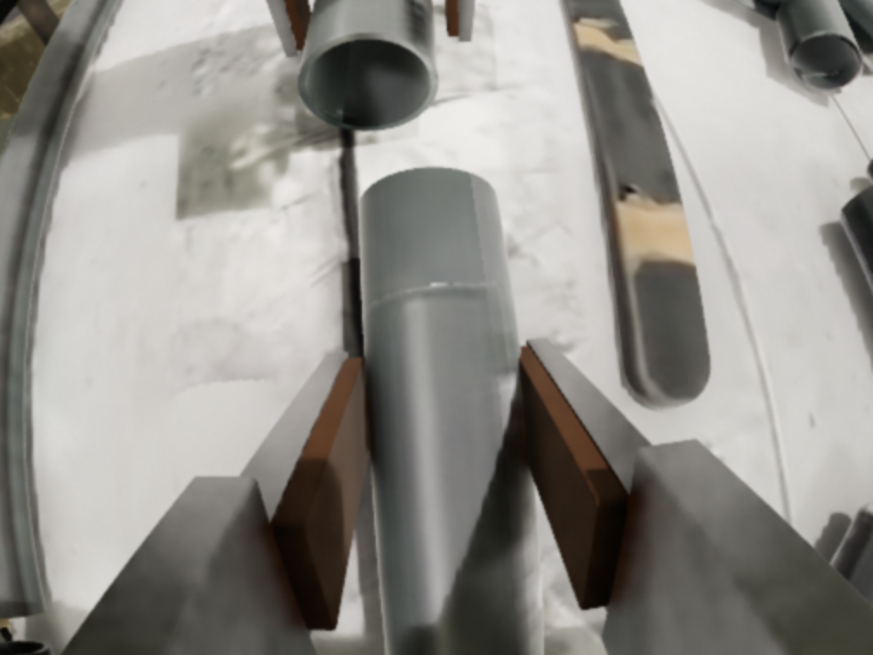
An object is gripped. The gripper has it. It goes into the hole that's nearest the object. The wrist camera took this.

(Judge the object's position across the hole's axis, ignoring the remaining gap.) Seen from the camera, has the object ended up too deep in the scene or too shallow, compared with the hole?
Too shallow
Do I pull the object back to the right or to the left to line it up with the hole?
left
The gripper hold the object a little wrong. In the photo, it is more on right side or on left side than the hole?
Right side
